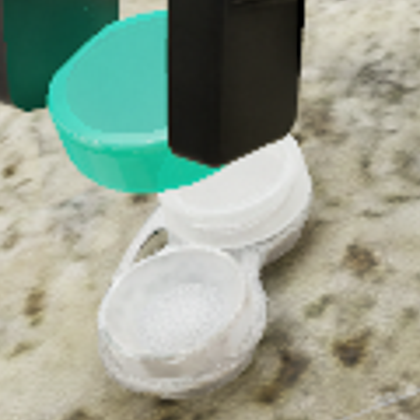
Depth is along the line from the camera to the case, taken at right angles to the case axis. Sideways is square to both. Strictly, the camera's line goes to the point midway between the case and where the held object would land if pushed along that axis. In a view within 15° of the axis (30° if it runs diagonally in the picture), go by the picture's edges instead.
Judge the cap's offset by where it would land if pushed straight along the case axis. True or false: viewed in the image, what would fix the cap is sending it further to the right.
False
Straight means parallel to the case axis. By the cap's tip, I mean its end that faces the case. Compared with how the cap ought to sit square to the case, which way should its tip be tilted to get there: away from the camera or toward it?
Toward it
